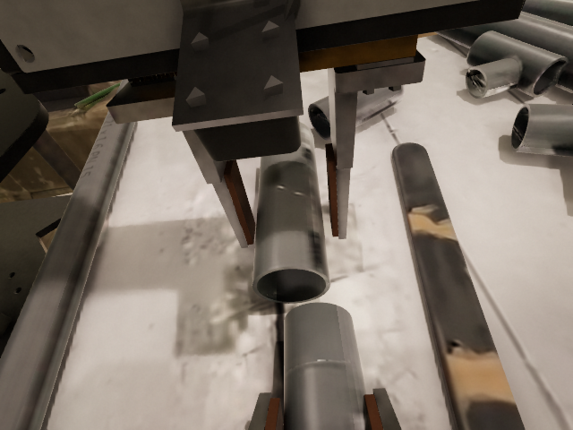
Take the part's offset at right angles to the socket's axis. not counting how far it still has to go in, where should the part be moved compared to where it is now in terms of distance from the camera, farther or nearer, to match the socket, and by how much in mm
nearer, 2 mm
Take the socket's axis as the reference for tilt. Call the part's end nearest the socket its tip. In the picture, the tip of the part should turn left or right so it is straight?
left
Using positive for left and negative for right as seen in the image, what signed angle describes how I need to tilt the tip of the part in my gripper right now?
1.6°
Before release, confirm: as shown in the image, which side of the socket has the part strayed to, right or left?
Right
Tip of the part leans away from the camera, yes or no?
Yes
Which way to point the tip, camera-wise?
Toward the camera.
